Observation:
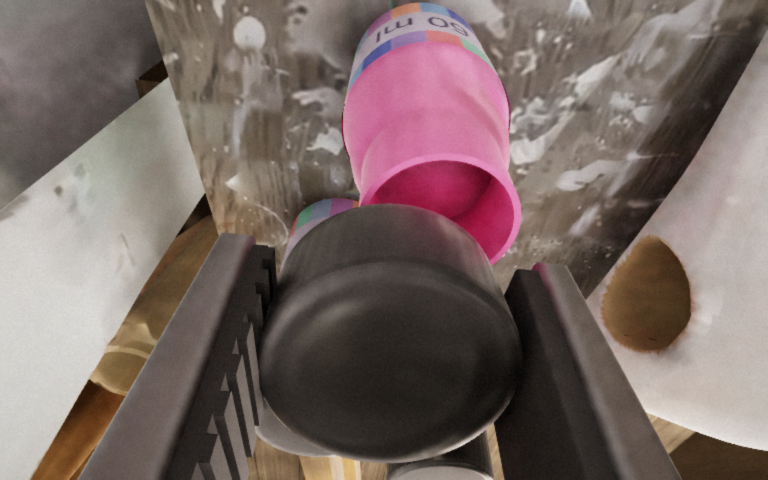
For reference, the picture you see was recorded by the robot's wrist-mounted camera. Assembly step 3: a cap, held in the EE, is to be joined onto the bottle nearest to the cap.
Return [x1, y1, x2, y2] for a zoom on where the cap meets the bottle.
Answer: [160, 10, 550, 400]
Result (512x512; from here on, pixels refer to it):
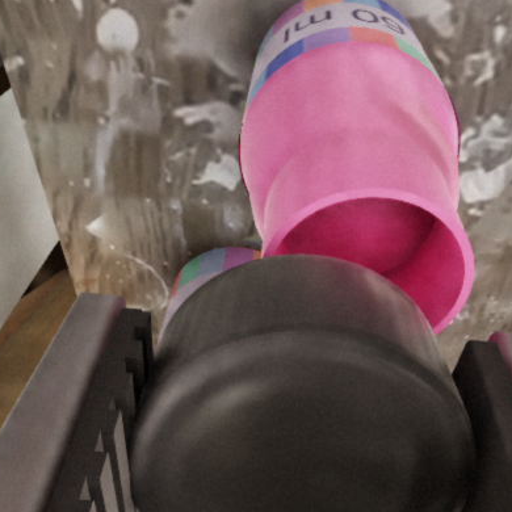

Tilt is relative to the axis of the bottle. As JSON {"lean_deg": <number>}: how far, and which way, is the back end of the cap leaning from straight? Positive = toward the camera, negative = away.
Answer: {"lean_deg": 12}

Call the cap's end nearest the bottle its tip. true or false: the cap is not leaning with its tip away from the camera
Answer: false

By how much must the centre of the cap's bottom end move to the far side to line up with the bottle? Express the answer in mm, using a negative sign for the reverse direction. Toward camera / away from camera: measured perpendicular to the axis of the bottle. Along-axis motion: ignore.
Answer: -6.9

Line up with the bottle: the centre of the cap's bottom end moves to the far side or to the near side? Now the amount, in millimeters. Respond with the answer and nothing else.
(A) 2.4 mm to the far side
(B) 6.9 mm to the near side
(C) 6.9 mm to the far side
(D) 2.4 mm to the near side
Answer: B

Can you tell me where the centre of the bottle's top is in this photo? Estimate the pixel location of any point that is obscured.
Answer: [365, 283]

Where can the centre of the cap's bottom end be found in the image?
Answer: [298, 383]

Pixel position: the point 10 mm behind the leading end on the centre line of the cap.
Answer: [299, 437]

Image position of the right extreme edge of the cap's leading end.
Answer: [440, 372]

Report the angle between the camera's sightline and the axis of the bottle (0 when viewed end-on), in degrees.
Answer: 38 degrees

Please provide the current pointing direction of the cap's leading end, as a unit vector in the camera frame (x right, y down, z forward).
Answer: [-0.01, -0.46, 0.89]

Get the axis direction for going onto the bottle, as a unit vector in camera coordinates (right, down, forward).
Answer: [0.01, -0.64, 0.77]

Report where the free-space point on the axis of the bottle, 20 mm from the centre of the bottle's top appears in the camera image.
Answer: [381, 401]

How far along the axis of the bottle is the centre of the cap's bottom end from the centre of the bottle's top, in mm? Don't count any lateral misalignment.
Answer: 10.6 mm

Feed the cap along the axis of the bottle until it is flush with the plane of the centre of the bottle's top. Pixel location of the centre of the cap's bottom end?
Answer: [298, 326]
